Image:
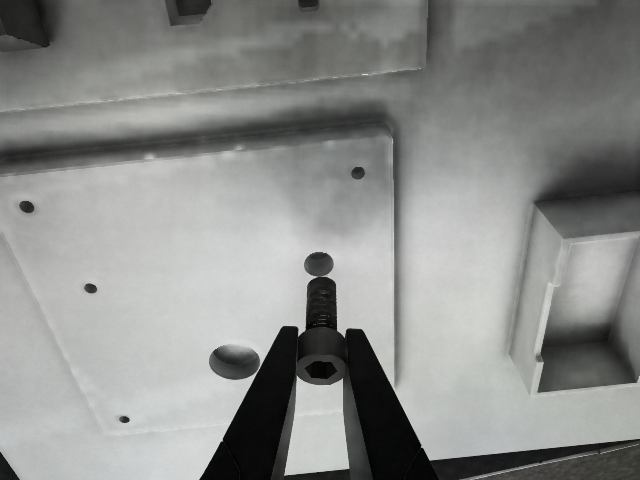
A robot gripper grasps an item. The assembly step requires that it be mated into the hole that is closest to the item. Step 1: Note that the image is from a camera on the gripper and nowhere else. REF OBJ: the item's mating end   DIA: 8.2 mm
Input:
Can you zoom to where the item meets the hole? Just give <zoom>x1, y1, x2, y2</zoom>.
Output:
<zoom>210, 220, 410, 420</zoom>
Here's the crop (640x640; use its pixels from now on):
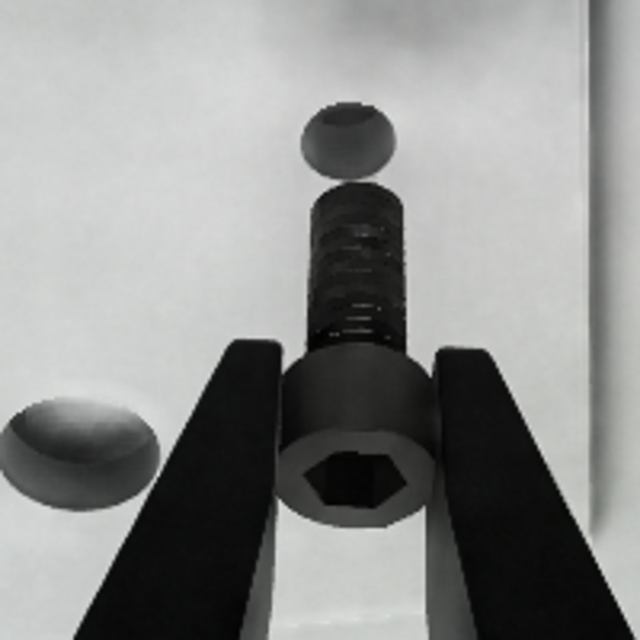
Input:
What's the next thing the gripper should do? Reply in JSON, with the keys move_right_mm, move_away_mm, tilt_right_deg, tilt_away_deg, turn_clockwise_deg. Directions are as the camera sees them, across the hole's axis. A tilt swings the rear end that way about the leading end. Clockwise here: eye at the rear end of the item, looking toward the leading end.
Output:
{"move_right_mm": -0.2, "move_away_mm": 1.9, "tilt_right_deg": 4, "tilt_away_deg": -6, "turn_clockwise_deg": 0}
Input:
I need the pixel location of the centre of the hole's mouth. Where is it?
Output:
(348, 142)
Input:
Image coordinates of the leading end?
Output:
(357, 211)
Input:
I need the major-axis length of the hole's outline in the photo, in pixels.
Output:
94
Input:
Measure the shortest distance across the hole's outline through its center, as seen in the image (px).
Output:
76
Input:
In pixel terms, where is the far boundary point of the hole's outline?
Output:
(352, 180)
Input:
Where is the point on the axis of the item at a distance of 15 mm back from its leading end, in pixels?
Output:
(356, 342)
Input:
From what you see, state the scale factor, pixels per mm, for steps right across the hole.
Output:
10.6
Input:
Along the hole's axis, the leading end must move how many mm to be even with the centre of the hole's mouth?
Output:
12.9 mm
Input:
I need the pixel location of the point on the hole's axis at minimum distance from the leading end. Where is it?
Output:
(356, 228)
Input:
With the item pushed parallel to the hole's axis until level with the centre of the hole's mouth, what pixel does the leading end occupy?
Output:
(349, 126)
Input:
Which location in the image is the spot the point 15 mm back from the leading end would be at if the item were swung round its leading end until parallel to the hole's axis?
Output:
(368, 327)
